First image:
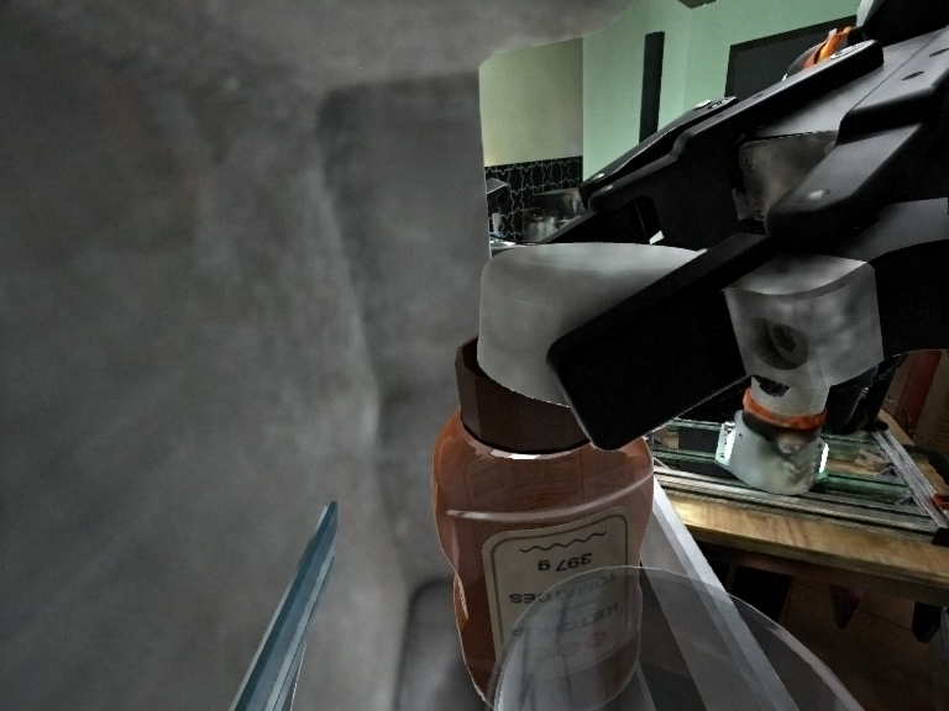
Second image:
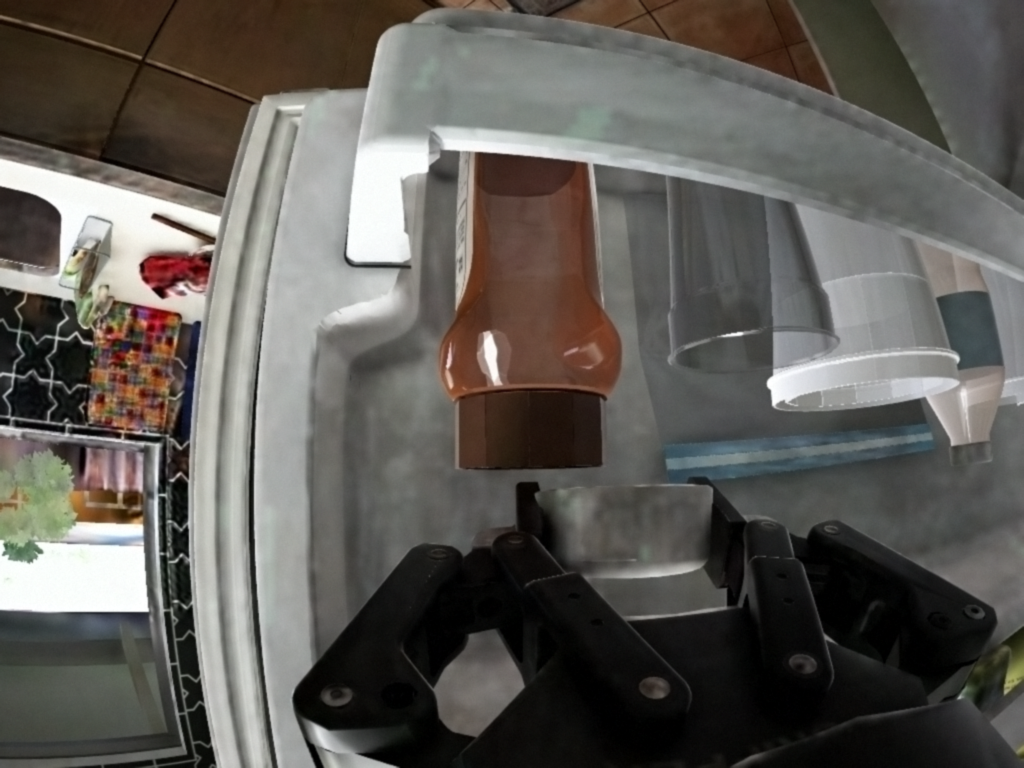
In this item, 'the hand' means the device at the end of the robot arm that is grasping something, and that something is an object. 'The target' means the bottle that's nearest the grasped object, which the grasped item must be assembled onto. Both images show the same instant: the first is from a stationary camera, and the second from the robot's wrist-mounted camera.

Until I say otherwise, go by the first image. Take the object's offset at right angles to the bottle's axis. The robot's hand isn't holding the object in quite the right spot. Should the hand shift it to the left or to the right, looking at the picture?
It should shift it to the left.
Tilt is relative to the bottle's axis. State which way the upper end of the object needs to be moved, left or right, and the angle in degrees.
Left, 5 degrees
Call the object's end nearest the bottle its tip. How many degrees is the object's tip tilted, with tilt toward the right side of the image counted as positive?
-5°
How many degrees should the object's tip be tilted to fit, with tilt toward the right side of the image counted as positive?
5°
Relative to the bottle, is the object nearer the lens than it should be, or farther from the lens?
Nearer
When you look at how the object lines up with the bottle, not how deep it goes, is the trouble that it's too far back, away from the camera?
No
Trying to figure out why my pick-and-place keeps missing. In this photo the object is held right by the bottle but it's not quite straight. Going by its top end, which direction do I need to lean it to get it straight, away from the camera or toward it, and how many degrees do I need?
Toward the camera, 3°
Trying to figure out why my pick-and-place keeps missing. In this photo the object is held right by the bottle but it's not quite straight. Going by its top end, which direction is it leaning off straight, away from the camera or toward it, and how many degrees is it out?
Away from the camera, 3°
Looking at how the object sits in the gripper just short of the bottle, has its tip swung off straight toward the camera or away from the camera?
Its tip has swung 3° toward the camera.
